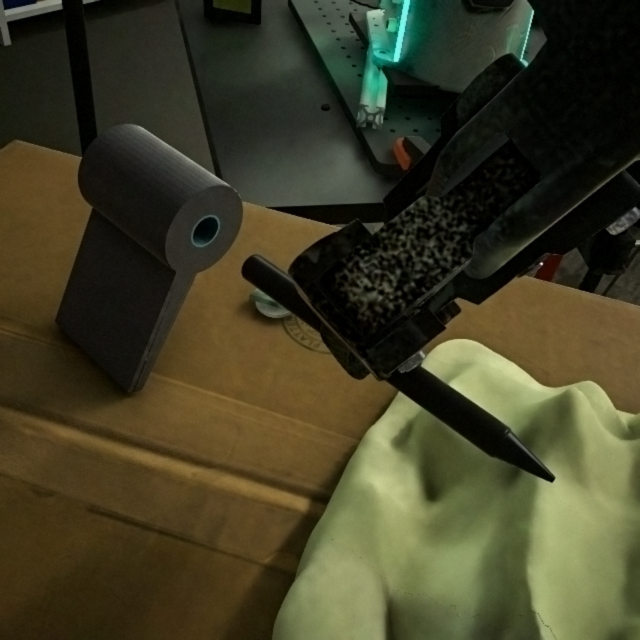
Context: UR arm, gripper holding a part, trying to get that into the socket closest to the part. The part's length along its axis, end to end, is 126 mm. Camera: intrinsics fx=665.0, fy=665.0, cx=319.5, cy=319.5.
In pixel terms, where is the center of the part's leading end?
(249, 264)
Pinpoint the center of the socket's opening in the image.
(205, 231)
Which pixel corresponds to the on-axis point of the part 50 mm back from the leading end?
(352, 337)
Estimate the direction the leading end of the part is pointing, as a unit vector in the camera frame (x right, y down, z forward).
[-0.73, -0.52, 0.44]
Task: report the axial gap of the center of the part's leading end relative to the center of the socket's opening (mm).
28.6 mm
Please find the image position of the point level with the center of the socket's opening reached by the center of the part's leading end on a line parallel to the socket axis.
(199, 228)
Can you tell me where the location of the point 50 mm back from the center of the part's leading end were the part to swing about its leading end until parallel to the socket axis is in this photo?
(351, 339)
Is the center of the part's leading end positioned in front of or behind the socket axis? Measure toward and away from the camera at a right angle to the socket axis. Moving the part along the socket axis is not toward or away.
In front
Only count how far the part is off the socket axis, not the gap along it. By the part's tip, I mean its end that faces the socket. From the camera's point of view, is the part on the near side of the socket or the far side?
The near side.
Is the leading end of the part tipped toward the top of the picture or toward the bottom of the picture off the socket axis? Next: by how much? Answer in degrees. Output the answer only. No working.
Down, 1°
